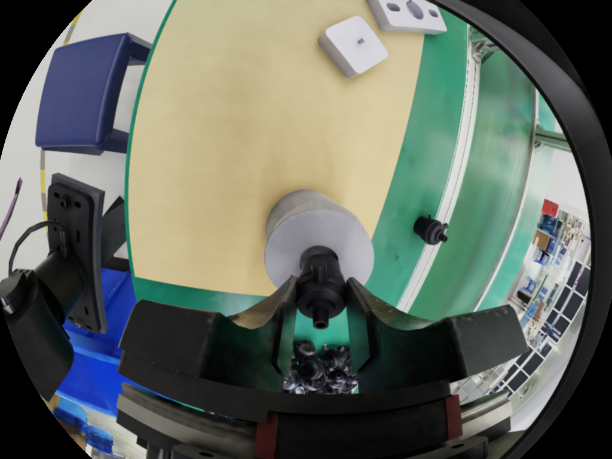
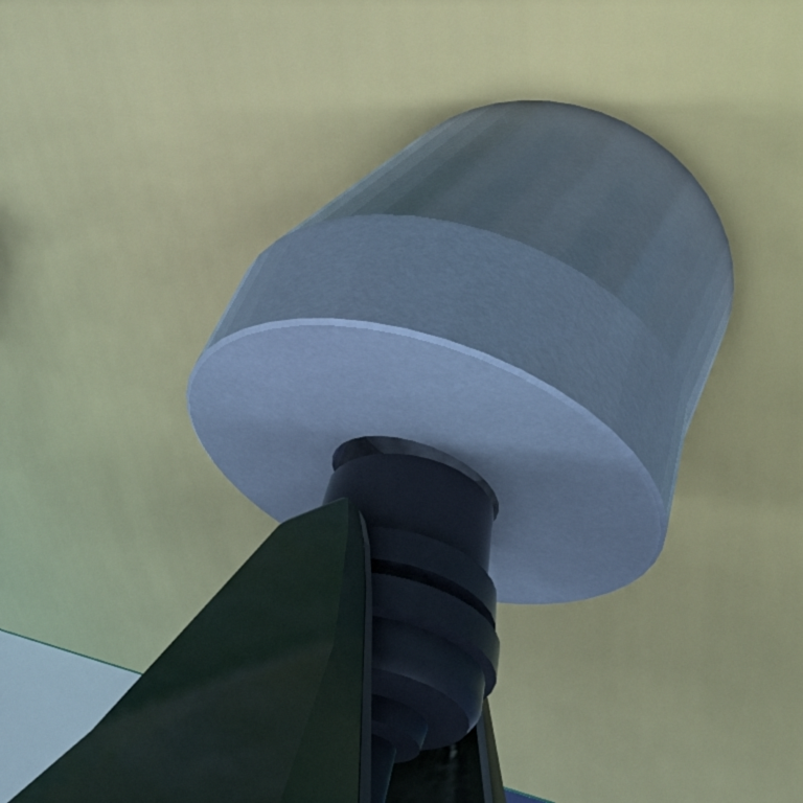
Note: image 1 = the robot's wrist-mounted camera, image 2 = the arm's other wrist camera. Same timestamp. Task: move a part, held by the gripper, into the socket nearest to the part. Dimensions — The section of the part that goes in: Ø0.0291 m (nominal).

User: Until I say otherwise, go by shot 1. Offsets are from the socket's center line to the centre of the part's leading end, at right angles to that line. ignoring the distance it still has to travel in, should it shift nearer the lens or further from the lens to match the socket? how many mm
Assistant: nearer the lens, 1.8 mm
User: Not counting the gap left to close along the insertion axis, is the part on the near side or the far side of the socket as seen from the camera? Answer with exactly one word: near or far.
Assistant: far
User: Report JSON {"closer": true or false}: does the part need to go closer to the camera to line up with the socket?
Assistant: {"closer": true}
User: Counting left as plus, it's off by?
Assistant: -1.8 mm
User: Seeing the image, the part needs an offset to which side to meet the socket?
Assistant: The left
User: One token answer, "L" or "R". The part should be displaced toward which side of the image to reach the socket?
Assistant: L
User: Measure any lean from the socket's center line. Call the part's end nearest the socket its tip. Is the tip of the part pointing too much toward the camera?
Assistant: Yes
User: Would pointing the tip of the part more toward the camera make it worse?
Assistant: Yes
